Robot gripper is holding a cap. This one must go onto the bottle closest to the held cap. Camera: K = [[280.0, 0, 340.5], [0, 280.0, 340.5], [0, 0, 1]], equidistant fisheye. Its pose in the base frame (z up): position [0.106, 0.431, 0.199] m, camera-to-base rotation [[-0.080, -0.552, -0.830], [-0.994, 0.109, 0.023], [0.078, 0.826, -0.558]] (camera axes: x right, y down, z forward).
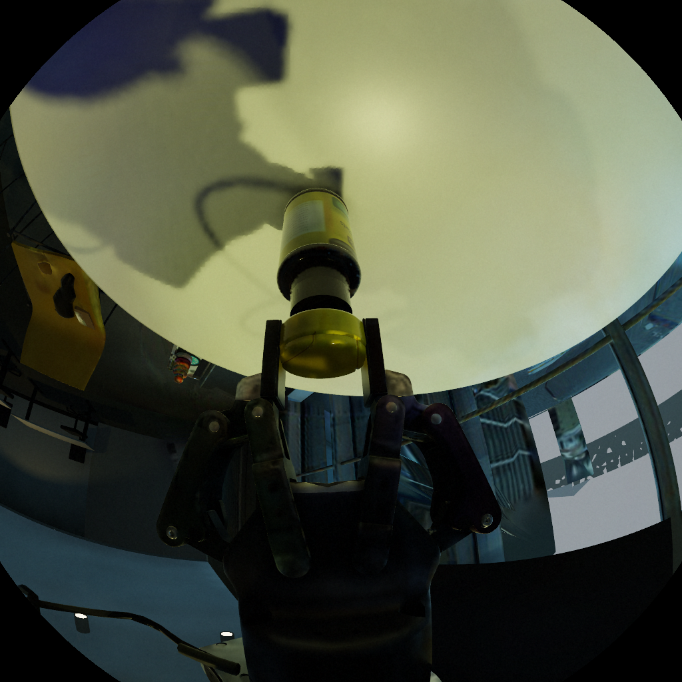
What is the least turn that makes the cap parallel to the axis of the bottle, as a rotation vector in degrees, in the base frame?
[1, 5, 0]
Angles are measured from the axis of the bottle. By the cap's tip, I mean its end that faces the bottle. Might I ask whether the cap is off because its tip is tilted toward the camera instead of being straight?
Yes
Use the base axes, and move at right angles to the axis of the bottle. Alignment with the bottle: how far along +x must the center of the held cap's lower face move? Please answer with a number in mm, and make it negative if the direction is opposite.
-6.2
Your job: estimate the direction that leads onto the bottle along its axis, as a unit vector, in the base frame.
[0.00, 0.00, -1.00]
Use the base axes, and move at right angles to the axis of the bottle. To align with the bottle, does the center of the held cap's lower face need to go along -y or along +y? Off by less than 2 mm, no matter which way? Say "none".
none
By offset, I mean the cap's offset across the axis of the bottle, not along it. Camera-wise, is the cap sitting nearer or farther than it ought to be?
nearer
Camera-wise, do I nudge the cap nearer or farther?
farther
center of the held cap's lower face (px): (322, 333)
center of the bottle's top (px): (321, 316)
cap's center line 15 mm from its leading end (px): (323, 361)
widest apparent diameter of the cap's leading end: 85 px
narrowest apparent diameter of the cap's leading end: 43 px
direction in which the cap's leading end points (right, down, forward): [-0.07, -0.88, 0.48]
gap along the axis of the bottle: 15.0 mm
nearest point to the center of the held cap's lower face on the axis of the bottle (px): (322, 340)
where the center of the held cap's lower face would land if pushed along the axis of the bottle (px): (321, 309)
